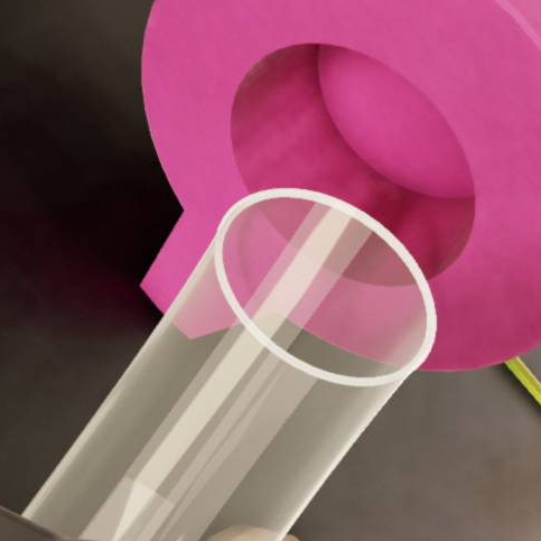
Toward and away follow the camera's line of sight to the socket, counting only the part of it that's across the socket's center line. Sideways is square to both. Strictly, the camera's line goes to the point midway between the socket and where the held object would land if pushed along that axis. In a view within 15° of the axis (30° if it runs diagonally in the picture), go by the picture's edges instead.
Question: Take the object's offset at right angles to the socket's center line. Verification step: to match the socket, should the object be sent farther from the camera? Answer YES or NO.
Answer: NO
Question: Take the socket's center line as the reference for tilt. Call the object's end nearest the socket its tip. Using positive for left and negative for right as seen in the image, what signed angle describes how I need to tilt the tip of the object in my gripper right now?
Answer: -3°
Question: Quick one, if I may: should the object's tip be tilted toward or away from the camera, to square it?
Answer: Toward
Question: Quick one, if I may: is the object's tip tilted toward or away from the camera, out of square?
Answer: Away
